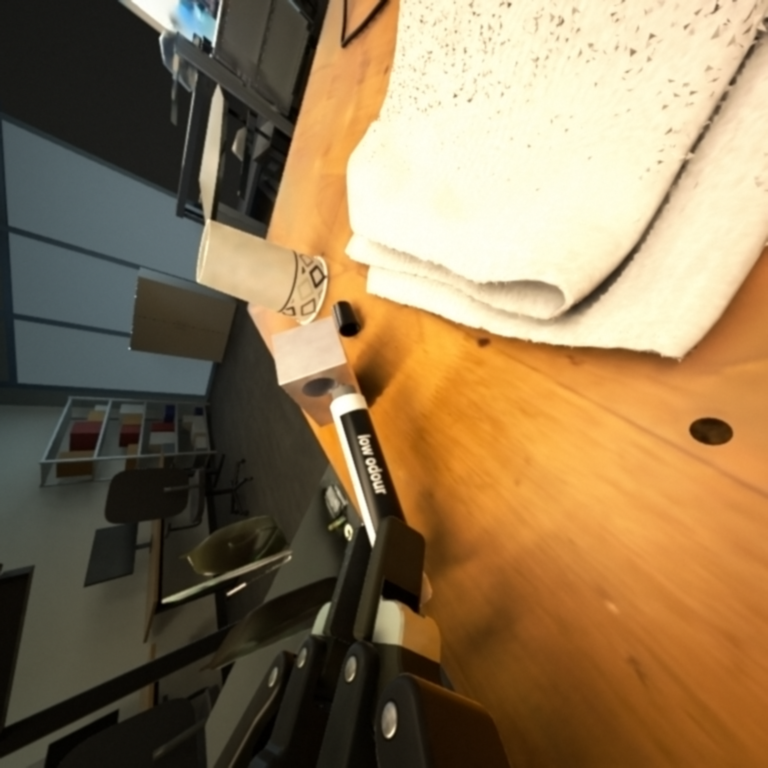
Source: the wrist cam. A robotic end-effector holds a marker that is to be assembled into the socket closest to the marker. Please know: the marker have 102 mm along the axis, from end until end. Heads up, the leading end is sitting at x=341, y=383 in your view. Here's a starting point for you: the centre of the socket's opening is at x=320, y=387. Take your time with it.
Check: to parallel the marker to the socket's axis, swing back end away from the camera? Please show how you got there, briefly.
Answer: Leading end at x=341, y=383
50 mm back along its center line: x=370, y=473
If it were straight, that would be at x=368, y=472
The difference has a component of 2.9 px away from the camera
At about 0.49 px/mm, that's 2.9 / 0.49 = 5.9 mm
Its back end leans asin(5.9 / 50) = 7° that way, so its leading end points toward the camera
So: no
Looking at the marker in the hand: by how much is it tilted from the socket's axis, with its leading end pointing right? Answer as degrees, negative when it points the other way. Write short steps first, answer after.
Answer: Leading end at x=341, y=383
50 mm back along its center line: x=370, y=473
If it were straight, that would be at x=368, y=472
The difference has a component of 2.5 px right
At about 2.15 px/mm, that's 2.5 / 2.15 = 1.2 mm
Its back end leans asin(1.2 / 50) = 1° that way, so its leading end points left
So: -1
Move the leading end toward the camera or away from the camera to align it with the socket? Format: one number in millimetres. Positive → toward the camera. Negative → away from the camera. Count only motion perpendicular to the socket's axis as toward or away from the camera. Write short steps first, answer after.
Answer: Leading end at x=341, y=383, socket at x=320, y=387
Gap along the axis ≈ 2.6 mm
Pushed straight in, it lands at x=340, y=380
Its miss has a component of 2.2 px toward the camera
Scale that way ≈ 0.97 px/mm
Offset = 2.2 / 0.97 = 2.3 mm
So: -2.3
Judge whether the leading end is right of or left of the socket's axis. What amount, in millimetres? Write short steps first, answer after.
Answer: Leading end at x=341, y=383, socket at x=320, y=387
Gap along the axis ≈ 2.6 mm
Pushed straight in, it lands at x=340, y=380
Its miss has a component of 21.7 px right
Scale that way ≈ 1.84 px/mm
Offset = 21.7 / 1.84 = 11.8 mm
So: 11.8 mm right
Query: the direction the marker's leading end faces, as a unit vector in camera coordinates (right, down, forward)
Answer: [-0.34, -0.86, 0.37]
